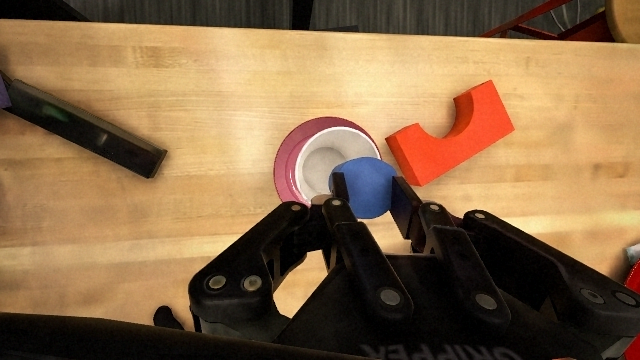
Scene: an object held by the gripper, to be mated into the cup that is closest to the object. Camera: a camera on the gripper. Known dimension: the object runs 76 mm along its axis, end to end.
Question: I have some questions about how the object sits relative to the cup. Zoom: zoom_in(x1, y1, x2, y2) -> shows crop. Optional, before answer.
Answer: zoom_in(230, 90, 430, 290)
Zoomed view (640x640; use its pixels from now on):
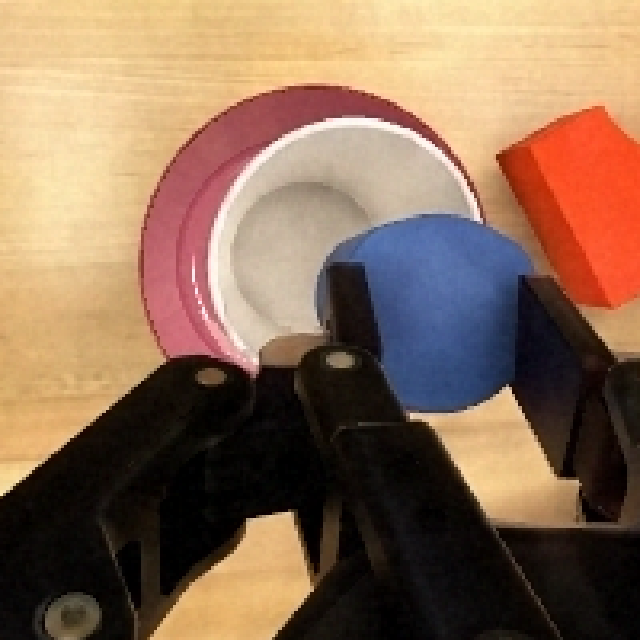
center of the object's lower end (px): (386, 297)
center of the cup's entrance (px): (349, 257)
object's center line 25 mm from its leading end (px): (401, 301)
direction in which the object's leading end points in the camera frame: [-0.04, -0.03, 1.00]
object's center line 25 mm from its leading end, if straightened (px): (410, 303)
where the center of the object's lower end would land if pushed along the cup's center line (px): (381, 297)

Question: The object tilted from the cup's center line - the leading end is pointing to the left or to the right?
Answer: right

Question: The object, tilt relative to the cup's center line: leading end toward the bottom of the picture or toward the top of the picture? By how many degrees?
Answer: 1° down

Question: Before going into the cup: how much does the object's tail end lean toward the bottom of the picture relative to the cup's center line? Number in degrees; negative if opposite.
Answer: -1

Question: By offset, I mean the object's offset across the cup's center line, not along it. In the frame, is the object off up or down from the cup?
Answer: down

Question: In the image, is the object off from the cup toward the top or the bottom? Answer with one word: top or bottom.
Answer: bottom
